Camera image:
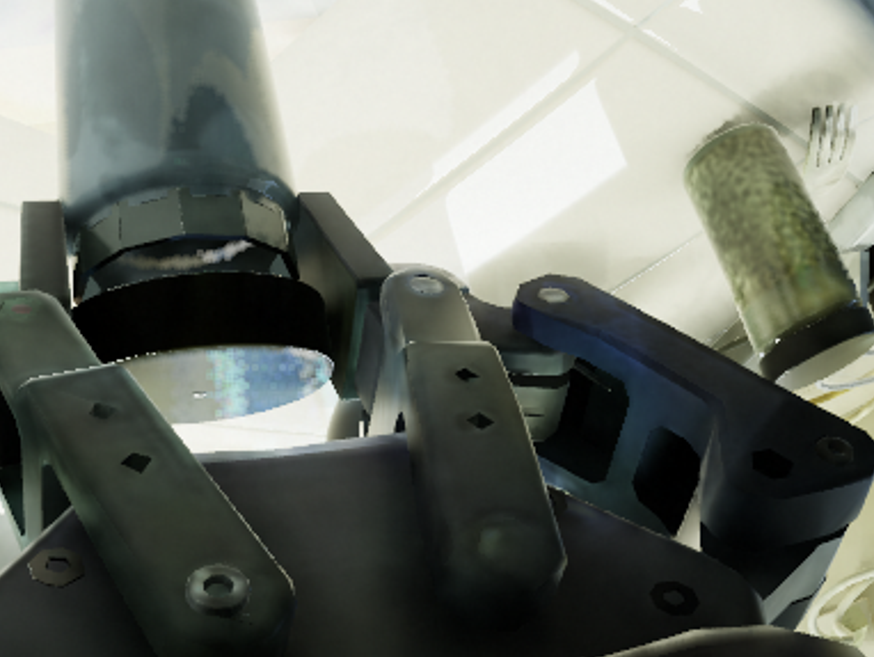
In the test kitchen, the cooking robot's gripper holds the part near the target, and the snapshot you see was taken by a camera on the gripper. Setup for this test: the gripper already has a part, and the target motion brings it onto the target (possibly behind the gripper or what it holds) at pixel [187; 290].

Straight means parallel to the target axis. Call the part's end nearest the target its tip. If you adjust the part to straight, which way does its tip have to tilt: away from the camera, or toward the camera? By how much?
Away from the camera, 5 degrees

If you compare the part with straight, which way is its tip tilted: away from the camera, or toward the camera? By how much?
Toward the camera, 5 degrees

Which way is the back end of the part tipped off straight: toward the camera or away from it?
The back end is tipped away from the camera.
